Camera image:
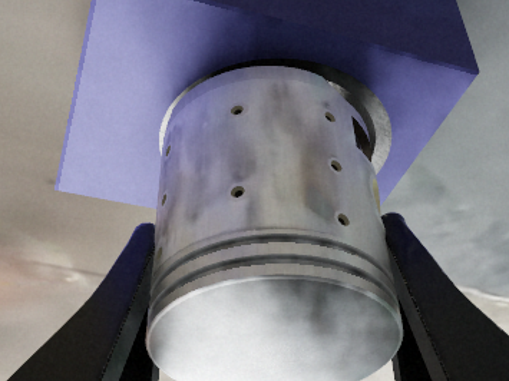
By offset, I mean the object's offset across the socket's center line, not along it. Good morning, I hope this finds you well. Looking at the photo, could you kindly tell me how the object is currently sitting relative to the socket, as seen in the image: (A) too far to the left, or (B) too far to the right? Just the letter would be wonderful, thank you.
A
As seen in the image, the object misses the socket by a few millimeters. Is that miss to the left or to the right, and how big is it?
To the left, 2.6 mm
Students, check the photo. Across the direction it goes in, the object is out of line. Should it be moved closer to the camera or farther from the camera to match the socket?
Farther
